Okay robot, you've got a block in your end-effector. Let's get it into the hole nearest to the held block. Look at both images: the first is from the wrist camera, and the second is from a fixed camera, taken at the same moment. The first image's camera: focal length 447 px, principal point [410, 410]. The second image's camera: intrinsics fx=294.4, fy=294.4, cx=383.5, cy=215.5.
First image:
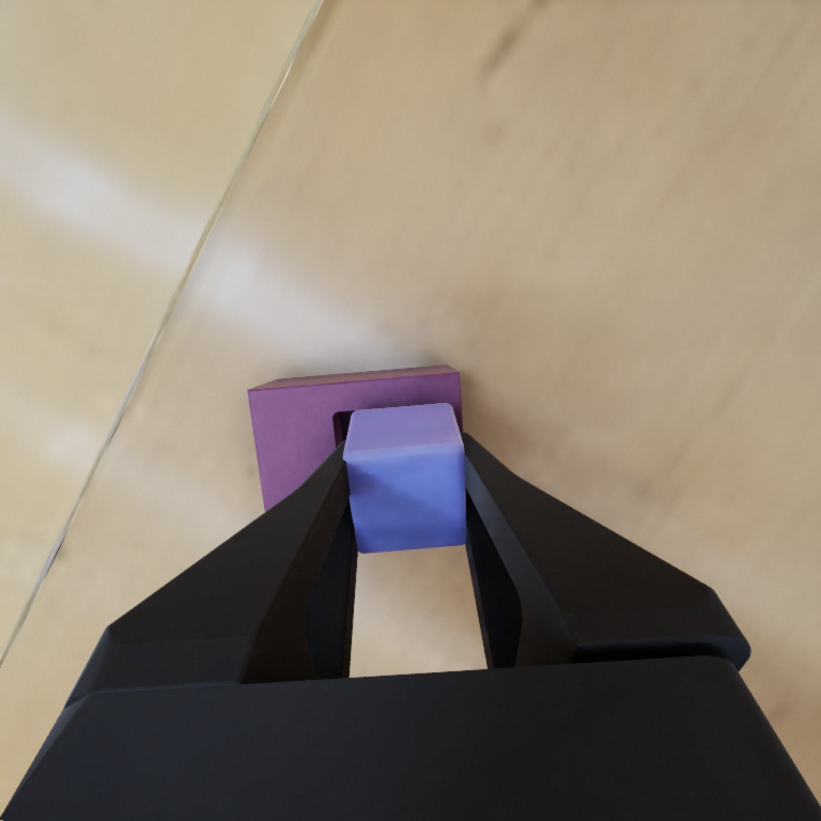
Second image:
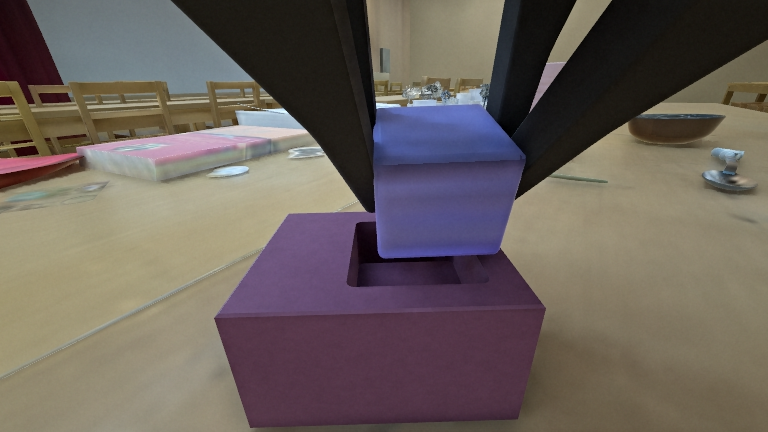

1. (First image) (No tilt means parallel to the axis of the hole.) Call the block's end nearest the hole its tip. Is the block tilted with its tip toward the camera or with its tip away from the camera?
It's tilted 15° with its tip toward the camera.
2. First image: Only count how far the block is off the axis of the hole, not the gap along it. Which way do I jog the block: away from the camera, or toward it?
away
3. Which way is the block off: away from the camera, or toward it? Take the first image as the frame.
toward
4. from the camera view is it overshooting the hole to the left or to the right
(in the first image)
to the right
